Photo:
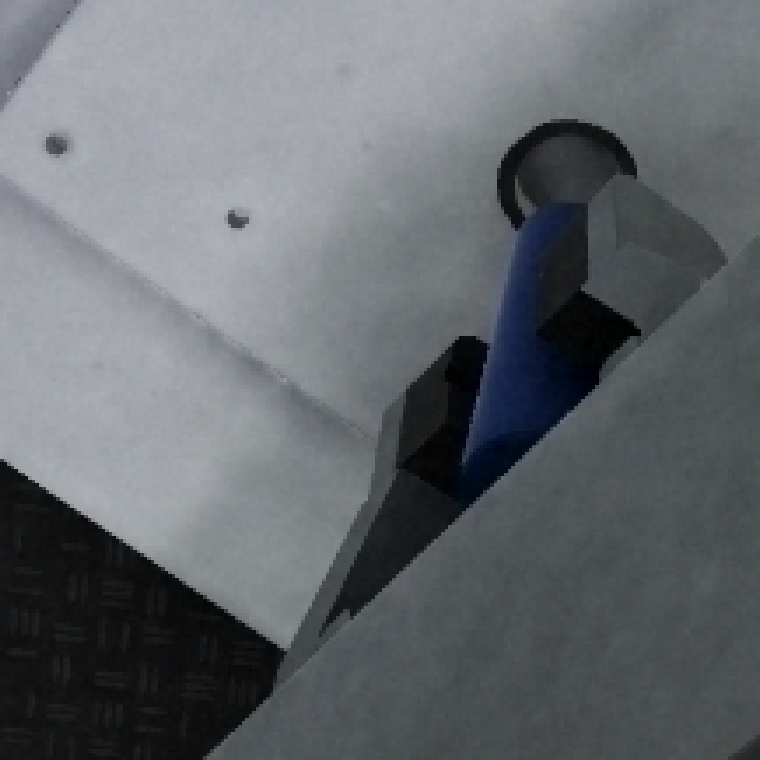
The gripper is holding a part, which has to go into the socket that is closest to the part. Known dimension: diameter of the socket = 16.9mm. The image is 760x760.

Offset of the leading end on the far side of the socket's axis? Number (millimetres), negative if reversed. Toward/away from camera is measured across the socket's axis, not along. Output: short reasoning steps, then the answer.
Leading end at (571, 252), socket at (569, 186)
Gap along the axis ≈ 24.1 mm
Pushed straight in, it lands at (570, 187)
Its miss has a component of 0.5 px to the far side
Scale that way ≈ 6.04 px/mm
Offset = 0.5 / 6.04 = 0.1 mm
=> 0.1

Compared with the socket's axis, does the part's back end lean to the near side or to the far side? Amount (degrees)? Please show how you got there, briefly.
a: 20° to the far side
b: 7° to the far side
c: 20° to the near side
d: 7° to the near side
If it were straight, the part would be seen about 24° from end-on
It's seen about 31° from end-on
Its back end leans 31 - 24 = 7° to the far side, so its leading end points to the near side
=> b

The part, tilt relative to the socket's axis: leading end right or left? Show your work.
Leading end at (571, 252)
30 mm back along its center line: (551, 385)
If it were straight, that would be at (573, 361)
The difference has a component of 22.5 px left
At about 8.67 px/mm, that's 22.5 / 8.67 = 2.6 mm
Its back end leans asin(2.6 / 30) = 5° that way, so its leading end points right
=> right

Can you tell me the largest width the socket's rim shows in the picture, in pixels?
110

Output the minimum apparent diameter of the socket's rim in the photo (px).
102
